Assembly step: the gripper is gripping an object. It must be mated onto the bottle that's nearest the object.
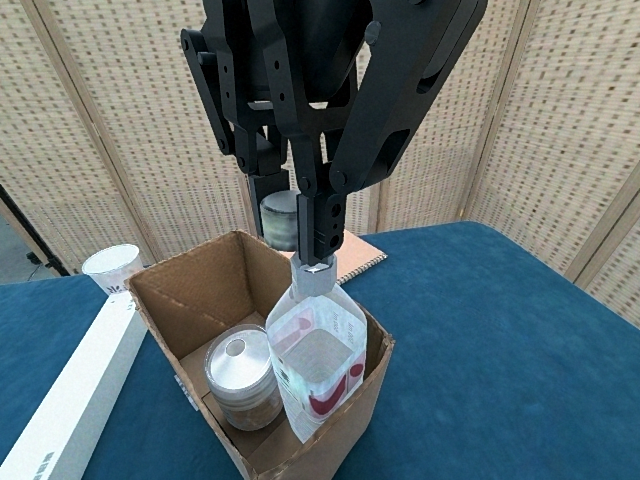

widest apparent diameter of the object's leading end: 59 px
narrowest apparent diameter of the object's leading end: 30 px
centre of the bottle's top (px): (313, 257)
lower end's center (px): (293, 235)
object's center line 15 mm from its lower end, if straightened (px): (290, 211)
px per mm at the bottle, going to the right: 1.8
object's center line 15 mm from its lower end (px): (291, 211)
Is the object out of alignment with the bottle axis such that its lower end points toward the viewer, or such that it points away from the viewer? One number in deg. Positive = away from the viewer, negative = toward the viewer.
-2
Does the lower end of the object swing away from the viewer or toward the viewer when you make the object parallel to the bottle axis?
away
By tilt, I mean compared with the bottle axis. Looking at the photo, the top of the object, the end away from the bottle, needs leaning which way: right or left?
left
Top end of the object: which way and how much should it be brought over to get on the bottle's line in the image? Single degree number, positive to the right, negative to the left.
-2°
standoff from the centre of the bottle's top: 11.8 mm
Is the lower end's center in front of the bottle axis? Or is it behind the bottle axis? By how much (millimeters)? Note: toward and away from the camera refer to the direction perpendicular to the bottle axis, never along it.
6.2 mm behind
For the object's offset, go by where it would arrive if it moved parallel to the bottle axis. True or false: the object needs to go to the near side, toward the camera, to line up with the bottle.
True
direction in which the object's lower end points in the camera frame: [0.00, 0.85, 0.52]
